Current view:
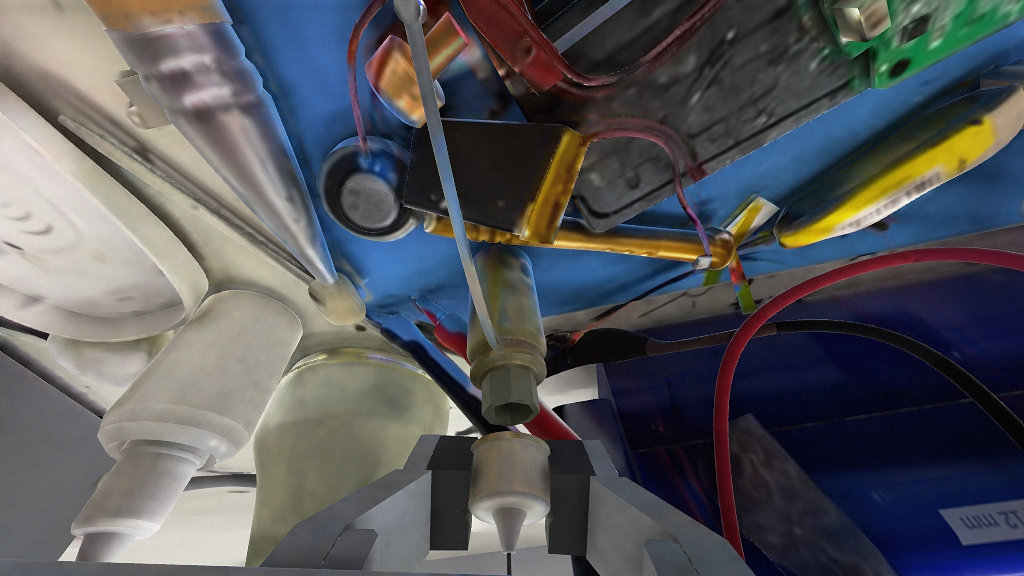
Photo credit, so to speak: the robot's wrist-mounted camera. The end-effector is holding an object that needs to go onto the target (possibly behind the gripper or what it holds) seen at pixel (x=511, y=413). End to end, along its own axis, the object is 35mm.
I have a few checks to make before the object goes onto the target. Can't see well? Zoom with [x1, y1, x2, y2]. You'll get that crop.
[370, 306, 640, 576]
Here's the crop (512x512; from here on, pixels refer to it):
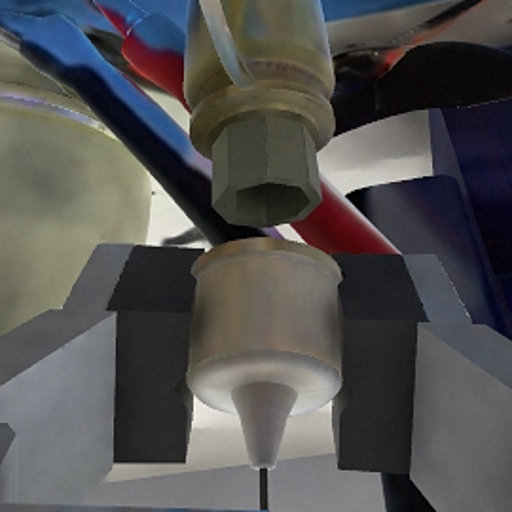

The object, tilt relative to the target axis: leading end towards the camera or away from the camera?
away

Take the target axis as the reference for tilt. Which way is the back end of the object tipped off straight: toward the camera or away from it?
The back end is tipped toward the camera.
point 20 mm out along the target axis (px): (281, 396)
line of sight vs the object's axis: 63 degrees
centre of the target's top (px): (267, 203)

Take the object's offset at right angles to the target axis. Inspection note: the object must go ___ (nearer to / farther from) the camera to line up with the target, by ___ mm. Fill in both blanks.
Nearer to, 9.8 mm

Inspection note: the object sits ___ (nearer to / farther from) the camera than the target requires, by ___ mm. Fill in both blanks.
Farther from, 9.8 mm
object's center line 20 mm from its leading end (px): (262, 476)
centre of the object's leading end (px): (265, 279)
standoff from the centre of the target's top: 5.3 mm
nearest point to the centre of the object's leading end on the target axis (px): (270, 246)
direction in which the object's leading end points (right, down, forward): [0.01, -0.58, 0.81]
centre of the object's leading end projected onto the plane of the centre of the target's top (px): (263, 238)

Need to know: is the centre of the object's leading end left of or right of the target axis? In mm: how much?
left, 0.9 mm

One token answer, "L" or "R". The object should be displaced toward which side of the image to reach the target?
R
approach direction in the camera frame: [-0.07, -0.68, 0.73]

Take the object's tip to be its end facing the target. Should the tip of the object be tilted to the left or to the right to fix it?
The tip should be tilted to the left.

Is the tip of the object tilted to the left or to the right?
The tip is tilted to the right.
